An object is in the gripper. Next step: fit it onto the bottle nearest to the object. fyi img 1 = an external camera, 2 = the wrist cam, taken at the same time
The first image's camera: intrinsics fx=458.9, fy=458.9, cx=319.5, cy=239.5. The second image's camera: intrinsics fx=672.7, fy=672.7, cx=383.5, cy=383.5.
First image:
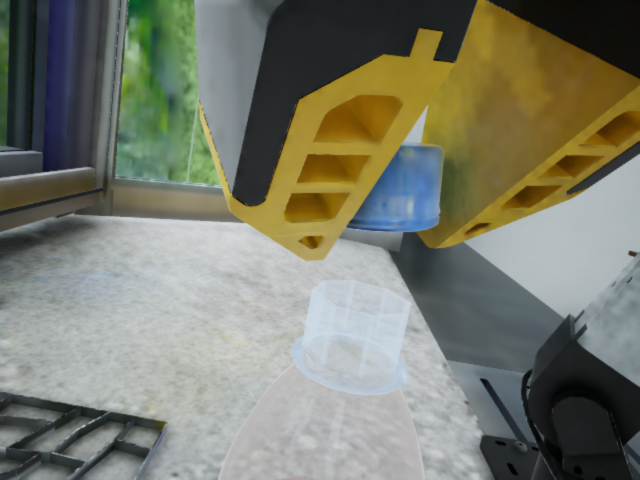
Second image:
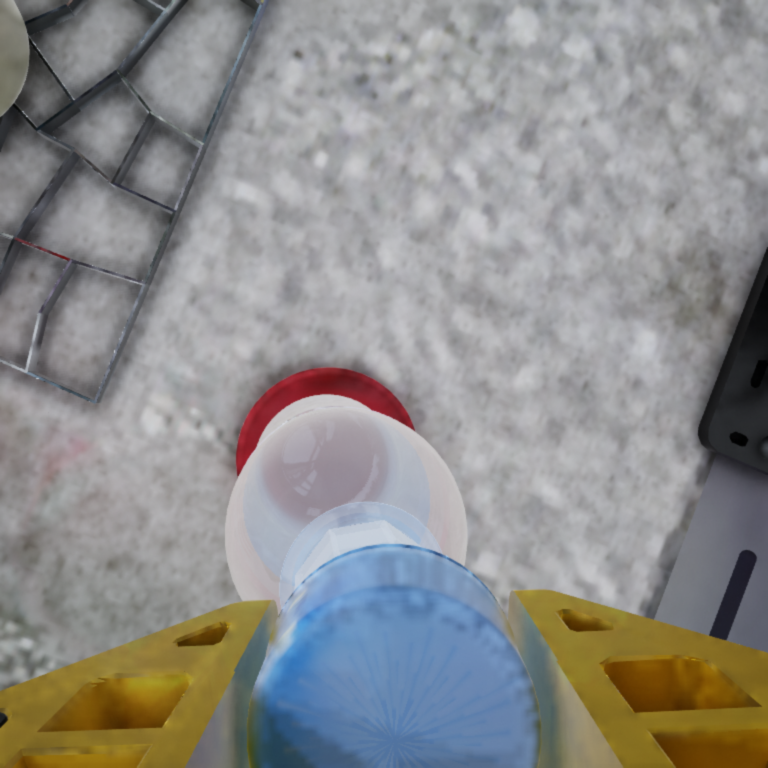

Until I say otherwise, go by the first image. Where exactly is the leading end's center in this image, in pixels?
(373, 217)
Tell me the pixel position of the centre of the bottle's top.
(362, 296)
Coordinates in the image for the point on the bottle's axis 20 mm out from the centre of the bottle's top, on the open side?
(377, 222)
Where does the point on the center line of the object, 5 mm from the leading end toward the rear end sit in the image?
(375, 198)
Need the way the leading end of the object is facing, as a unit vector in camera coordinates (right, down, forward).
[-0.05, 0.97, 0.25]
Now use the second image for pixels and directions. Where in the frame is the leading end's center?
(391, 665)
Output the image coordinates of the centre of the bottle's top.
(375, 622)
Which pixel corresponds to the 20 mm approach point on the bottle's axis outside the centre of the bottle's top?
(392, 676)
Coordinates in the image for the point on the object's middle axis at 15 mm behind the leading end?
(393, 722)
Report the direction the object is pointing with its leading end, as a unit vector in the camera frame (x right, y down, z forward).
[0.00, 0.01, 1.00]
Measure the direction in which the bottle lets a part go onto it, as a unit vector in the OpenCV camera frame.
[-0.12, -0.01, 0.99]
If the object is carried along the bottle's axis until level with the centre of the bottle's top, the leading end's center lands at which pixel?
(374, 610)
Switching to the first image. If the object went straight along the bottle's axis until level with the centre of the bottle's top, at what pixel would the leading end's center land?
(358, 294)
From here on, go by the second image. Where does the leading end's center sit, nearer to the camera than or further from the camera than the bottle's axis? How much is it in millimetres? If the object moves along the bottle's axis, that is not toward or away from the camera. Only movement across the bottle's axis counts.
nearer, 1.8 mm
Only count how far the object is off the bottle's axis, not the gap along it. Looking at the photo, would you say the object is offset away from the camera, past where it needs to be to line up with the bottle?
No
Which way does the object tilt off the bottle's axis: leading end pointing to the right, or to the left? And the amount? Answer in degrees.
right, 7 degrees
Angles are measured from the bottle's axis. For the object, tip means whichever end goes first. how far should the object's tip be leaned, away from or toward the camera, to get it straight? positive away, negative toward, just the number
-3°
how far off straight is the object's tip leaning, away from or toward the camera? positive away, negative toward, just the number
+3°
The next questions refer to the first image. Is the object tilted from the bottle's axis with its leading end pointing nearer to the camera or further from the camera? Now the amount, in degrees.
further, 3 degrees
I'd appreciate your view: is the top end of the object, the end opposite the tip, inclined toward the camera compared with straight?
Yes
